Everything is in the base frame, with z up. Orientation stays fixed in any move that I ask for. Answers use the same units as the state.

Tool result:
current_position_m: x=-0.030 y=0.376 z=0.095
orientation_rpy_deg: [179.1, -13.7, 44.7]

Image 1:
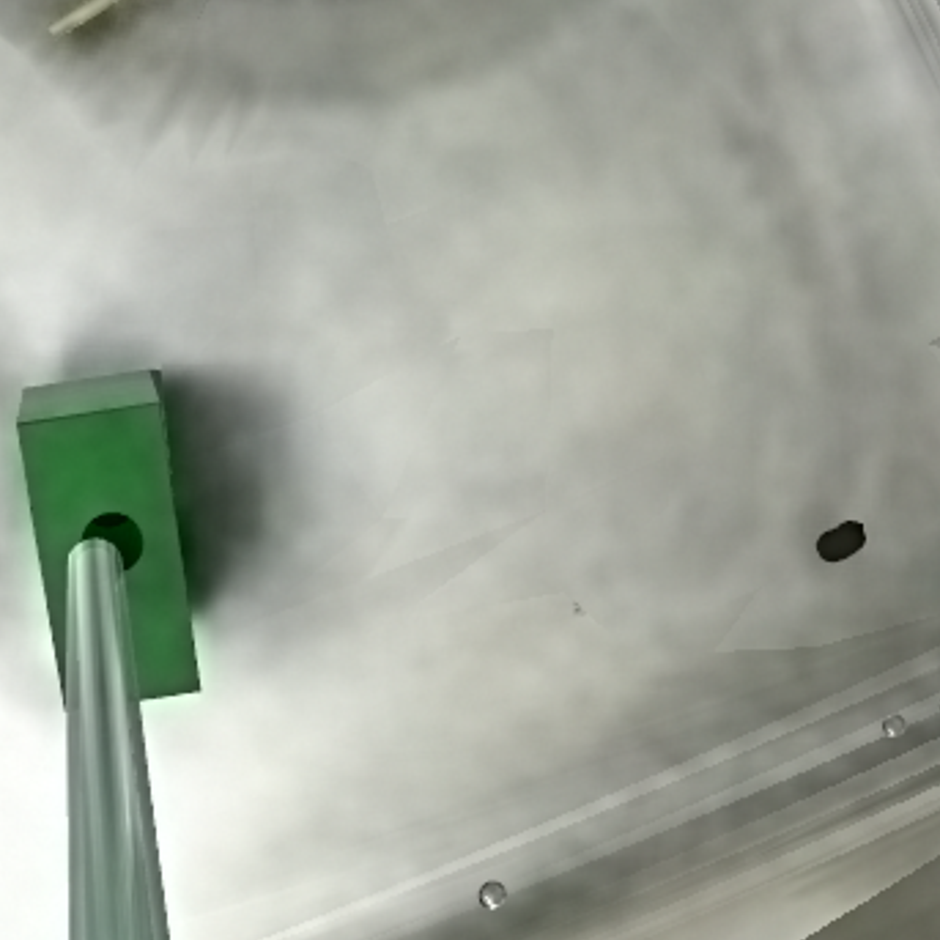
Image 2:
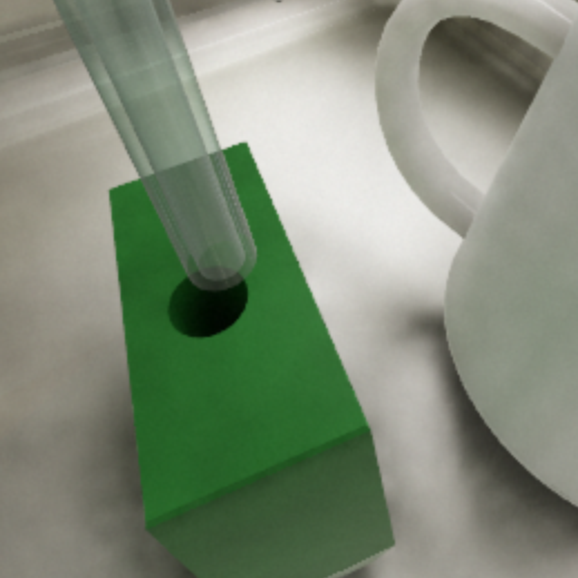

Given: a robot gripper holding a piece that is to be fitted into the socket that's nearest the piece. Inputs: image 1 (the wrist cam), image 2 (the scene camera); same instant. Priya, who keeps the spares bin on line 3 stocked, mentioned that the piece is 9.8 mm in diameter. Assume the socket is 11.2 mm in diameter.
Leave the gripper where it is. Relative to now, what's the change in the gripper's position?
x=0.000 y=0.000 z=0.000
